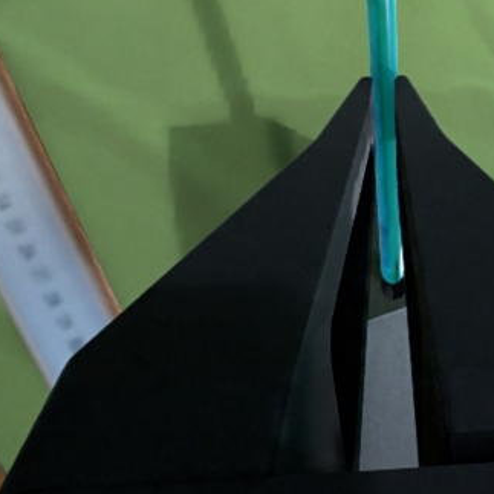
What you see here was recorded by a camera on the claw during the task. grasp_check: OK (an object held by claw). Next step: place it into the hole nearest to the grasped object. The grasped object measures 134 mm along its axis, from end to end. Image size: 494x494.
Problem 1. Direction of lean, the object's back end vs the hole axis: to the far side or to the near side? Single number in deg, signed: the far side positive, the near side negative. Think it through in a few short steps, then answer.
Leading end at [392, 272]
50 mm back along its center line: [386, 139]
If it were straight, that would be at [388, 112]
The difference has a component of 22.4 px to the near side
At about 1.96 px/mm, that's 22.4 / 1.96 = 11.4 mm
Its back end leans asin(11.4 / 50) = 13° that way, so its leading end points to the far side
Answer: -13
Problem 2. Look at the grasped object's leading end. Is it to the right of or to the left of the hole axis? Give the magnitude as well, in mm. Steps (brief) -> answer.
Leading end at [392, 272], hole at [393, 286]
Gap along the axis ≈ 2.9 mm
Pushed straight in, it lands at [392, 280]
Its miss has a component of 0.7 px left
Scale that way ≈ 3.41 px/mm
Offset = 0.7 / 3.41 = 0.2 mm
Answer: Left, 0.2 mm
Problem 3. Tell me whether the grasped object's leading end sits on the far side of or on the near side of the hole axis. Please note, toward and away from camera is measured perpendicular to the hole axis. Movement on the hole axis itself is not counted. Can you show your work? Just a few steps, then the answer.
Leading end at [392, 272], hole at [393, 286]
Gap along the axis ≈ 2.9 mm
Pushed straight in, it lands at [392, 280]
Its miss has a component of 5.3 px to the far side
Scale that way ≈ 2.97 px/mm
Offset = 5.3 / 2.97 = 1.8 mm
Answer: Far side
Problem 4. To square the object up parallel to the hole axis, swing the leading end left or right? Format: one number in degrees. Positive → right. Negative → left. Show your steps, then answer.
Leading end at [392, 272]
50 mm back along its center line: [386, 139]
If it were straight, that would be at [388, 112]
The difference has a component of 2.0 px left
At about 3.75 px/mm, that's 2.0 / 3.75 = 0.5 mm
Its back end leans asin(0.5 / 50) = 1° that way, so its leading end points right
Answer: -1
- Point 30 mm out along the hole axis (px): [390, 191]
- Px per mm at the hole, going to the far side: 3.0
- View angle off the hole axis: 45 deg
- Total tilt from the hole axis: 13 deg
